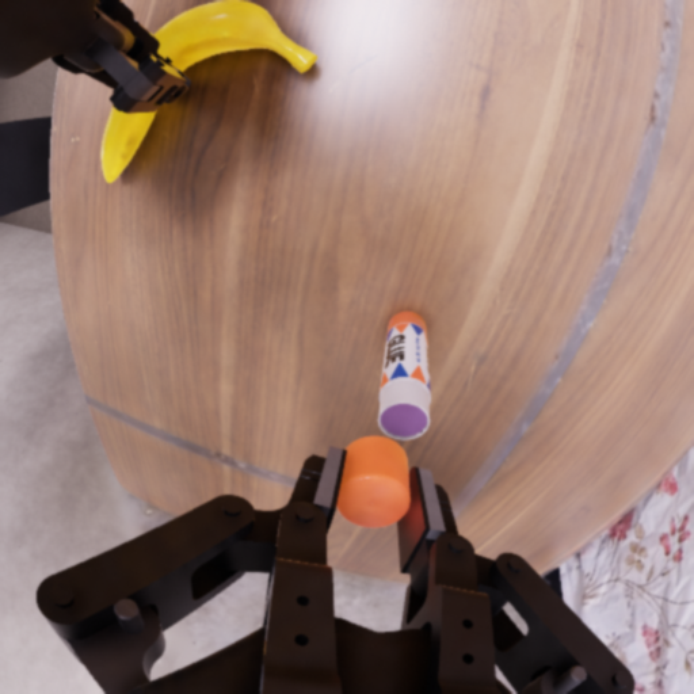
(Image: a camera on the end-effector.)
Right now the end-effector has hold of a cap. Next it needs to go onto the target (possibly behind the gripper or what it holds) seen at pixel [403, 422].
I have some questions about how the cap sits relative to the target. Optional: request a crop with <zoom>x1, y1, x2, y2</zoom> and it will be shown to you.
<zoom>260, 350, 470, 560</zoom>
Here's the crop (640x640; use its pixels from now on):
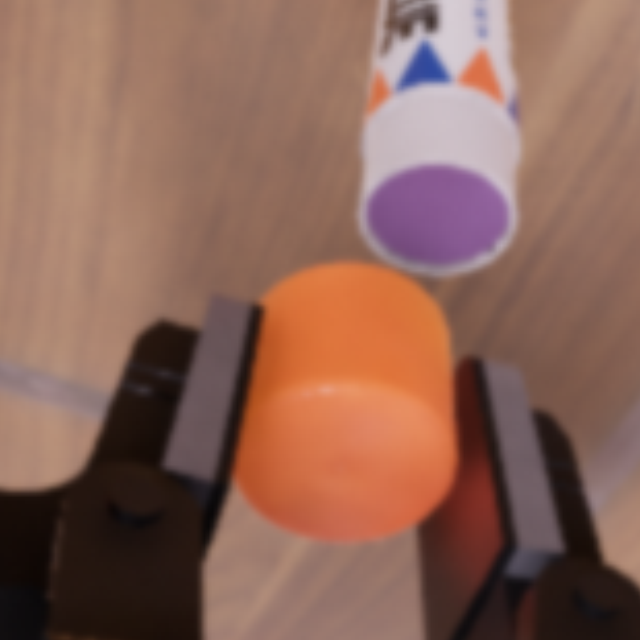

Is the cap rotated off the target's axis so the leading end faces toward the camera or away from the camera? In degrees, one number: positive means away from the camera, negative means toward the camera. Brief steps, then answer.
Leading end at [347, 347]
20 mm back along its center line: [343, 444]
If it were straight, that would be at [330, 470]
The difference has a component of 22.3 px toward the camera
At about 4.49 px/mm, that's 22.3 / 4.49 = 5.0 mm
Its tail end leans asin(5.0 / 20) = 14° that way, so its leading end points away from the camera
=> 14

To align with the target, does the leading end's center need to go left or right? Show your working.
Leading end at [347, 347], target at [437, 220]
Gap along the axis ≈ 29.5 mm
Pushed straight on, it lands at [367, 201]
Its miss has a component of 71.9 px left
Scale that way ≈ 6.44 px/mm
Offset = 71.9 / 6.44 = 11.2 mm
=> right

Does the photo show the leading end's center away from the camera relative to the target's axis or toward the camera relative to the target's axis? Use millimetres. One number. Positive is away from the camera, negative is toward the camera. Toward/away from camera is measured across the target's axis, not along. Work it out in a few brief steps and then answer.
Leading end at [347, 347], target at [437, 220]
Gap along the axis ≈ 29.5 mm
Pushed straight on, it lands at [367, 201]
Its miss has a component of 13.9 px toward the camera
Scale that way ≈ 4.7 px/mm
Offset = 13.9 / 4.7 = 3.0 mm
=> -3.0

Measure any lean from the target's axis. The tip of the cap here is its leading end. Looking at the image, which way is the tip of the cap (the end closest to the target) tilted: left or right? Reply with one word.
left

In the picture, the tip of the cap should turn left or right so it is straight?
right

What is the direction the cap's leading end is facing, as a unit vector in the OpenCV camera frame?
[0.09, -0.29, 0.95]

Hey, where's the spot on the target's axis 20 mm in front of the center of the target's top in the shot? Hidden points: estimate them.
[432, 316]

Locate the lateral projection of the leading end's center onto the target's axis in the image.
[429, 367]
